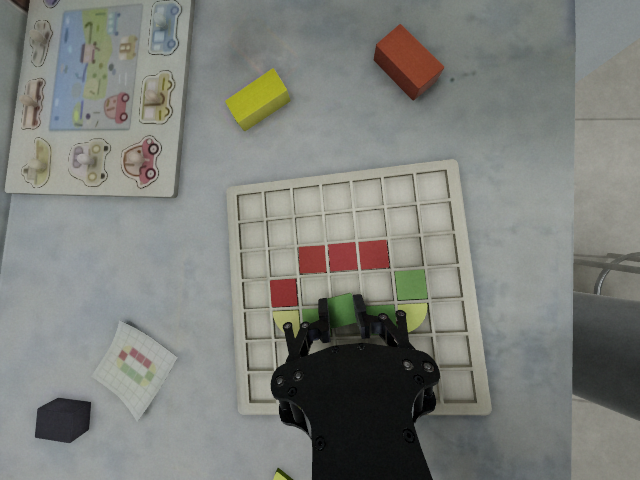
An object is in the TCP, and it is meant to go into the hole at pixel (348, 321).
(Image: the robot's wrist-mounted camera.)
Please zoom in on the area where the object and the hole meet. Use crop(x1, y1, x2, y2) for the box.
crop(290, 260, 400, 370)
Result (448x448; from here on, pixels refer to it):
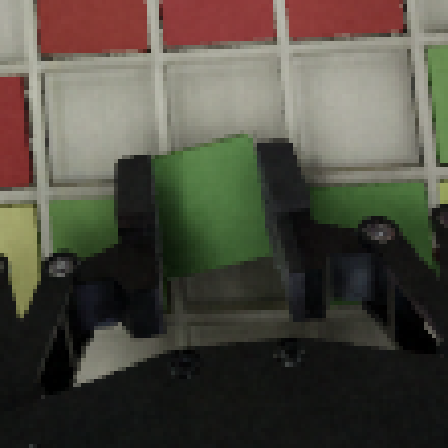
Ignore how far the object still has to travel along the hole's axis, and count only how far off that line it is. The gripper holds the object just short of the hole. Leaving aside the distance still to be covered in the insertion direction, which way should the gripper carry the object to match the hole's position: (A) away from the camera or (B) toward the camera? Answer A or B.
A
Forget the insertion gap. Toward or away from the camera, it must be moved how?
Away from the camera
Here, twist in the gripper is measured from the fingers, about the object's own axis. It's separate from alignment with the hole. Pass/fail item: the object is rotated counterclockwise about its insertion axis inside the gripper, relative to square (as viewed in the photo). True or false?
True
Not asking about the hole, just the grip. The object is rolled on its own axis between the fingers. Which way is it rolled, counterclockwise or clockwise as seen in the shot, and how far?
Counterclockwise, 8°
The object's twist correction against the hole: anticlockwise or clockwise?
The twist correction is clockwise.
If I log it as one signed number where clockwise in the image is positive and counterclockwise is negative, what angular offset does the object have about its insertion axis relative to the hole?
-10°
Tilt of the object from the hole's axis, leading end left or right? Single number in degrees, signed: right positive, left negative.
-4
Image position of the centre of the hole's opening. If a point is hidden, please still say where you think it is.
(238, 250)
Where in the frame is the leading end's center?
(208, 202)
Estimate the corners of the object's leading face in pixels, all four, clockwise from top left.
(138, 159), (248, 131), (279, 246), (167, 274)
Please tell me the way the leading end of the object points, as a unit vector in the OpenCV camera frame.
[0.05, 0.10, 0.99]
